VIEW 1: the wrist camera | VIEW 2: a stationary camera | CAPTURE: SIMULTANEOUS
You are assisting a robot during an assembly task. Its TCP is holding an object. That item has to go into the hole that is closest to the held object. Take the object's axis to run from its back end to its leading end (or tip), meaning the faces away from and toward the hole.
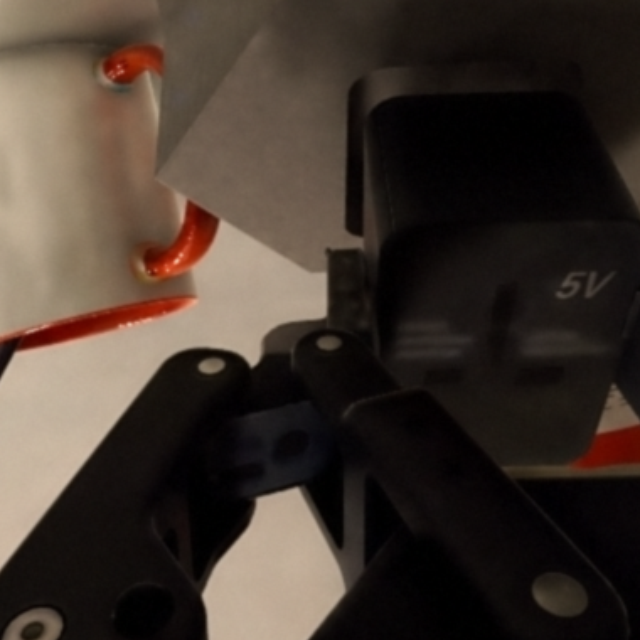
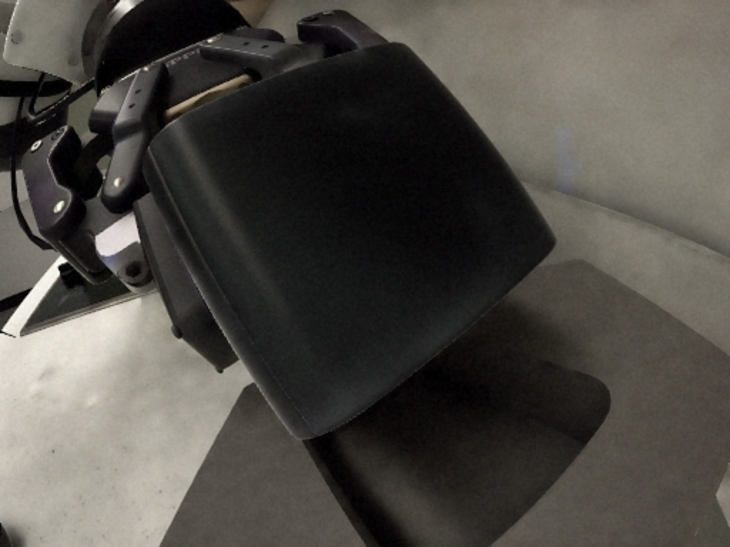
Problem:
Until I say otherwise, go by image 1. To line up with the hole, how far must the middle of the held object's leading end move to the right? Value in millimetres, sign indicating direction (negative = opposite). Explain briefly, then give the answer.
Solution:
Leading end at (462, 225), hole at (449, 163)
Gap along the axis ≈ 17.7 mm
Pushed straight in, it lands at (451, 162)
Its miss has a component of 2.5 px to the right
Scale that way ≈ 4.03 px/mm
Offset = 2.5 / 4.03 = 0.6 mm
Final answer: -0.6
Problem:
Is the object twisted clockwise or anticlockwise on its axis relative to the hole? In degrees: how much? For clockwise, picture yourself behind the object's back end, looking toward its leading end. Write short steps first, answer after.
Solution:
Across its leading end, its midline runs from (362, 228) to (563, 223)
Matched to the hole, that would run from (362, 228) to (563, 223)
So it's rolled about 0°
Final answer: 0 deg
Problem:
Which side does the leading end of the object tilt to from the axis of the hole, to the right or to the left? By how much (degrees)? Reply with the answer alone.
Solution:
left, 2 deg
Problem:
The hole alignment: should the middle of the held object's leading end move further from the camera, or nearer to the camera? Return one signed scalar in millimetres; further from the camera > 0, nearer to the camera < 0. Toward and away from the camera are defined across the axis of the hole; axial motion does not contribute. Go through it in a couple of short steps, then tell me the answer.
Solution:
Image 1: leading end at (462, 225), hole at (449, 163)
Image 2: leading end at (382, 341), hole at (411, 403)
Let g be the gap along the axis, d the offset away from image 1's camera, and s the offset to the right in image 1
s ≈ 0.6 mm
In image 1 it looks 15.1 mm out along the axis: 0.86 g + 0.51 d = 15.1
In image 2 it looks 14.4 mm out along the axis: 0.8 g - 0.53 d + 0.3 s = 14.4
Solving: g = 17.7 mm, d = -0.2 mm
Final answer: 0.2
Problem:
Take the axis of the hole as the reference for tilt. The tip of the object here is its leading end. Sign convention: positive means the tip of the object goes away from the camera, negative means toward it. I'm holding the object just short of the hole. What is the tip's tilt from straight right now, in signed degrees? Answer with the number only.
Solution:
21
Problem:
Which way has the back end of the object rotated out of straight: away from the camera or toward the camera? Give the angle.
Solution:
Toward the camera, 21°
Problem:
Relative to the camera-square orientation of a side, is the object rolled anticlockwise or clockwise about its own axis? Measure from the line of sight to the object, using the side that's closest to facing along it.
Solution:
clockwise
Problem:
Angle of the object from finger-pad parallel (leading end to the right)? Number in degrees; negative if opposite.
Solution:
0
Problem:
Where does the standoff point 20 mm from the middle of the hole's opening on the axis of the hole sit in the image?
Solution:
(462, 235)
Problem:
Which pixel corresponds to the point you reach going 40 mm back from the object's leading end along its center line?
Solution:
(496, 365)
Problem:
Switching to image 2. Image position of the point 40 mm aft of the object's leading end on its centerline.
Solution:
(281, 189)
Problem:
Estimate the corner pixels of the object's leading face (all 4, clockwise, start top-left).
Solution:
(285, 390), (406, 305), (578, 228), (299, 458)
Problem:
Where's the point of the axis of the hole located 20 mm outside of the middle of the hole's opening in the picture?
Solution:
(377, 334)
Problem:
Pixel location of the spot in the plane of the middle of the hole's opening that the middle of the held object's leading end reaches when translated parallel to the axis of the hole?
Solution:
(412, 401)
